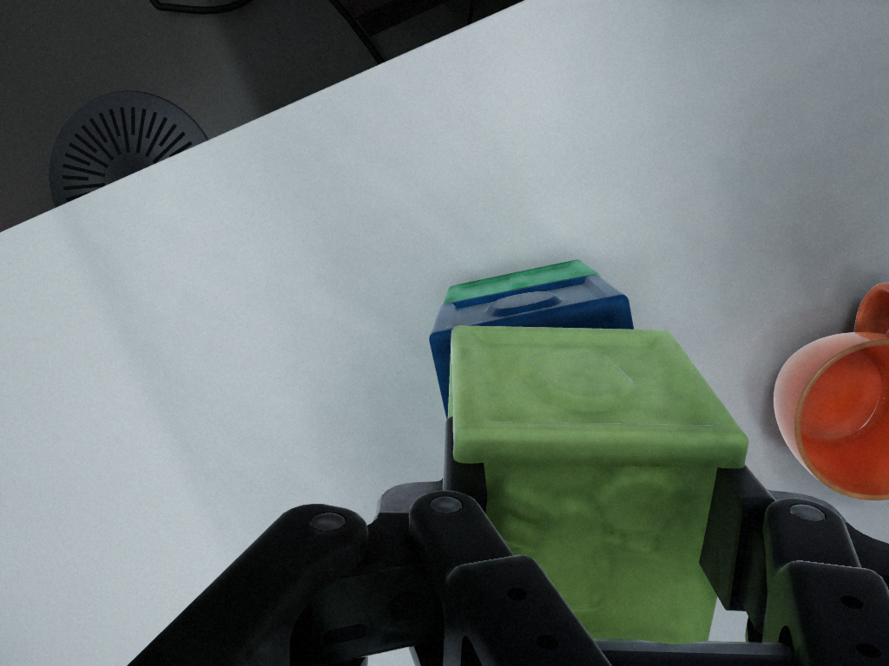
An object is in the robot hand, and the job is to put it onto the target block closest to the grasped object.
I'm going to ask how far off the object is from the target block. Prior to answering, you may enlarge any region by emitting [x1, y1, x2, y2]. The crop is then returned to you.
[280, 190, 660, 570]
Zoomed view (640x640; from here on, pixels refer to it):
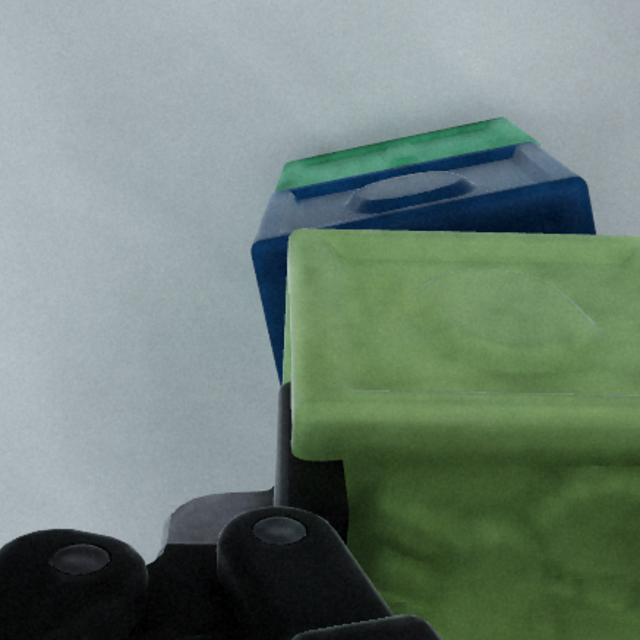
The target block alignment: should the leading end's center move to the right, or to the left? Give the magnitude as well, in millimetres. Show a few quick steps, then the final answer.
Leading end at [458, 391], target block at [448, 375]
Gap along the axis ≈ 8.6 mm
Pushed straight on, it lands at [453, 375]
Its miss has a component of 5.2 px to the right
Scale that way ≈ 6.29 px/mm
Offset = 5.2 / 6.29 = 0.8 mm
Answer: left, 0.8 mm
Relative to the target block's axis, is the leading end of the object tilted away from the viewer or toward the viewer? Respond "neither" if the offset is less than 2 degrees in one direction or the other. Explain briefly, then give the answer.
If it were straight, the object would be seen about 18° from end-on
It's seen about 30° from end-on
Its back end leans 30 - 18 = 12° away from the viewer, so its leading end points toward the viewer
Answer: toward
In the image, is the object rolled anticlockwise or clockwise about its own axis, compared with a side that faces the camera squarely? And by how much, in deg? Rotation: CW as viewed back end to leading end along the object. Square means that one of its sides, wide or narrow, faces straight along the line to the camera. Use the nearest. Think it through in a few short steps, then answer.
Across its leading end, its midline runs from [280, 387] to [635, 395]
Square to the camera, that would run from [287, 435] to [633, 345]
So it's rolled about 18° clockwise
Answer: clockwise, 18 degrees
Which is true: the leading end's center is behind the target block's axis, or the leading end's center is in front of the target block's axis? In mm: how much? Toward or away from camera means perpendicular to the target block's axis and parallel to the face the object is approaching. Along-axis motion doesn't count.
behind, 0.3 mm
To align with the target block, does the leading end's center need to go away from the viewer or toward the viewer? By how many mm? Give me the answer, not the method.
toward, 0.3 mm
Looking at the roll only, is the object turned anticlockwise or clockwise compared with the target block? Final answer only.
clockwise
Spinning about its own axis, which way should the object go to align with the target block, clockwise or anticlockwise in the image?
It should go anticlockwise.
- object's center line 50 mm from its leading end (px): [515, 598]
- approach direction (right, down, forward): [0.05, -0.19, 0.98]
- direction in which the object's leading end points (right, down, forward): [-0.01, -0.38, 0.92]
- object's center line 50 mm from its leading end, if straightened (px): [495, 520]
